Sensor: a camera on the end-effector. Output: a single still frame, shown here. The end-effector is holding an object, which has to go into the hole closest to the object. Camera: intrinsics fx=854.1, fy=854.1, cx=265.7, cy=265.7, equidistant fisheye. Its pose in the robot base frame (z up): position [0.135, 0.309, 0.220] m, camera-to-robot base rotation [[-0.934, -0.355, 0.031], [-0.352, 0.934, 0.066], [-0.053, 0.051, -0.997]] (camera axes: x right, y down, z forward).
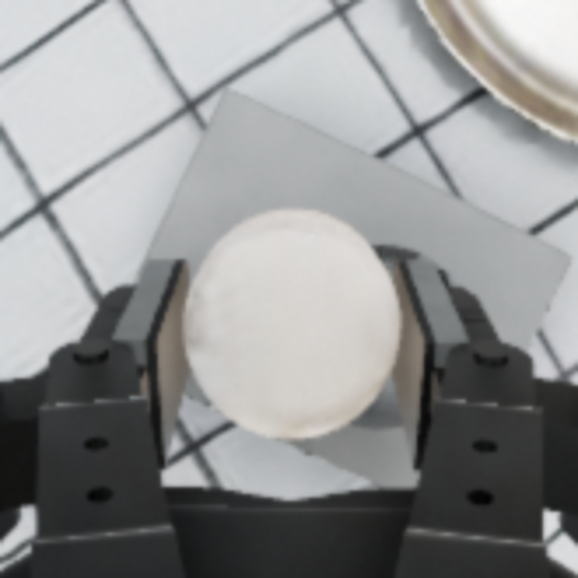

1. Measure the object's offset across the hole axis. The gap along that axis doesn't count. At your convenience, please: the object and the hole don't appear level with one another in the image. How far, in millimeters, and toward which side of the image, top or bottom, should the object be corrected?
Toward the bottom, 10.0 mm

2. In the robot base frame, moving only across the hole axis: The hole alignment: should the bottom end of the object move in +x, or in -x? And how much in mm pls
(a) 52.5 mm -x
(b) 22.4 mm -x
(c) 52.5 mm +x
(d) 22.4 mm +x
b

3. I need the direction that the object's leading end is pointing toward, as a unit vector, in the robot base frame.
[0.06, -0.11, -0.99]

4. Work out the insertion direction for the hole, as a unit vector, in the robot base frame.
[0.00, 0.00, -1.00]

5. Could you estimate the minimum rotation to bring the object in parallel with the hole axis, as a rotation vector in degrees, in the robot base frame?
[6, 3, 0]

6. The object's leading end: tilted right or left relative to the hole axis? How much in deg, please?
1 deg left

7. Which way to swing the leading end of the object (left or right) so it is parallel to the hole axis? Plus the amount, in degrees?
1 deg right

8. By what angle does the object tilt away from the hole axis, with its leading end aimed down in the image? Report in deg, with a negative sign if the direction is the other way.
-7

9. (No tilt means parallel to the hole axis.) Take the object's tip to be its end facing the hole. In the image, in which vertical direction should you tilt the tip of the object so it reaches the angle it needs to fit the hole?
Down
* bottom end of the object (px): [291, 310]
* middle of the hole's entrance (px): [381, 338]
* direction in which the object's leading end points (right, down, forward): [0.03, -0.17, 0.98]
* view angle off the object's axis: 13 deg

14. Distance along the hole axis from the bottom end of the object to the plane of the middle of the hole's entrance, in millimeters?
Hard to tell from nearly end-on: probably 19 to 40 mm. A side view would settle it.
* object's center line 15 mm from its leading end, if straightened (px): [289, 319]
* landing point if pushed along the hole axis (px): [295, 295]
